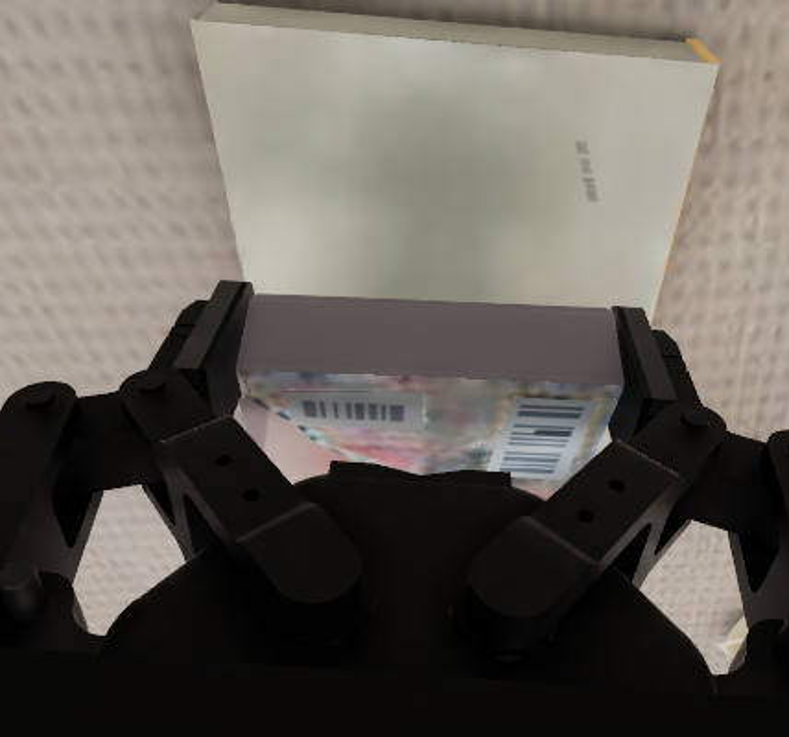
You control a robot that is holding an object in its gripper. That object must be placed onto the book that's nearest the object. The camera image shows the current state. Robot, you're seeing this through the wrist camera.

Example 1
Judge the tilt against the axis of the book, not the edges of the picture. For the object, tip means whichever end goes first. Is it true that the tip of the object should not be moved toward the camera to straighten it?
Yes
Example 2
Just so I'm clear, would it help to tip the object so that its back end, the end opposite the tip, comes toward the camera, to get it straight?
Yes
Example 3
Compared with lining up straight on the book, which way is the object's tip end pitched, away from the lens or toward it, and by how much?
Toward the lens, 17°
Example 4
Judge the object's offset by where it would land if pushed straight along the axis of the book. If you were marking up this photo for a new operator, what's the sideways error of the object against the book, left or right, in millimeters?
Left, 11 mm
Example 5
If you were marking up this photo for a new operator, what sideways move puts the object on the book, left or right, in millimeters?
Right, 11 mm
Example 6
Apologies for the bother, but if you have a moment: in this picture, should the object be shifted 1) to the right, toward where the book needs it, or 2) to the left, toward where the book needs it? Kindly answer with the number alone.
1
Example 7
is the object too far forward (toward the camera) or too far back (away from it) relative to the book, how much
too far forward, 6 mm
